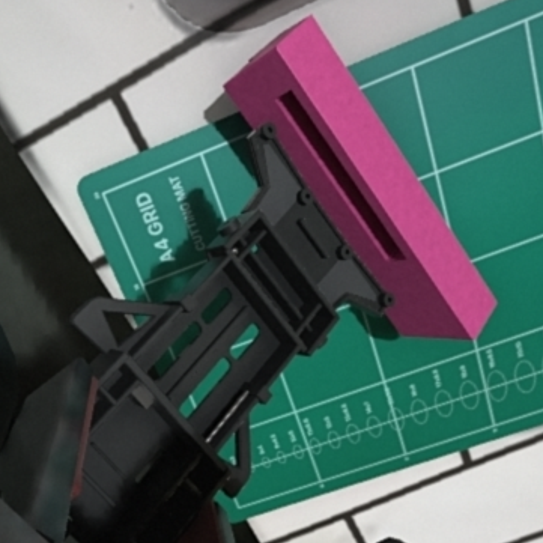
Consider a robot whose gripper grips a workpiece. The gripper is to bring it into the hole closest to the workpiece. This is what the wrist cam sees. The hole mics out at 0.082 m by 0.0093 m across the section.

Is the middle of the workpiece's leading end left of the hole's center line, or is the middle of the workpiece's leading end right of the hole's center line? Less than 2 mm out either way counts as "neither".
right

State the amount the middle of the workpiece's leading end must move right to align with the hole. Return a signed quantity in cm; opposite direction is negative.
-0.5

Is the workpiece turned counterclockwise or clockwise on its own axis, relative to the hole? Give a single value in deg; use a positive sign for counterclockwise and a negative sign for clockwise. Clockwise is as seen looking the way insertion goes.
1

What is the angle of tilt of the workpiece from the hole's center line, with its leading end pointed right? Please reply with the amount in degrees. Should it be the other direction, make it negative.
1

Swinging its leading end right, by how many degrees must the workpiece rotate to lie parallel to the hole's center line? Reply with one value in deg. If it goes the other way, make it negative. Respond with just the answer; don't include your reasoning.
-1

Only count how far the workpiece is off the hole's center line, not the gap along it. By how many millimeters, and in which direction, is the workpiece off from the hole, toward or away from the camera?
14 mm toward the camera

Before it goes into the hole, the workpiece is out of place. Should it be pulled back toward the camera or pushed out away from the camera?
Pushed out

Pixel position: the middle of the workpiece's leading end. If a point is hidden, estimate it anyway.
[330, 215]

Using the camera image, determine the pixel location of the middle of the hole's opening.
[342, 181]

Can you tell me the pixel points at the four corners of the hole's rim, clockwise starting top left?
[274, 99], [291, 89], [407, 259], [387, 261]

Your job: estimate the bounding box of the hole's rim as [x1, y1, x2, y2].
[274, 89, 407, 261]

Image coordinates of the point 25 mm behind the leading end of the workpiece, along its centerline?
[288, 263]

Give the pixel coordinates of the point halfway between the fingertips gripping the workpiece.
[131, 458]

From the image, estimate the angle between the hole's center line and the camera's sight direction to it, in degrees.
48

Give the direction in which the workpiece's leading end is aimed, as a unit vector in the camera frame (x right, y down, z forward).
[0.67, -0.66, 0.35]

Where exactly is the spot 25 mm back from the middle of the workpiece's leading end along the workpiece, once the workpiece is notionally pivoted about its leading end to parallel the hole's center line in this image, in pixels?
[290, 264]

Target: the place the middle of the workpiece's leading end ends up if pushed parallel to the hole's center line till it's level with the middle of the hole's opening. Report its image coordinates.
[370, 167]

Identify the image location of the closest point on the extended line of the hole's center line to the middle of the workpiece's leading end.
[304, 226]
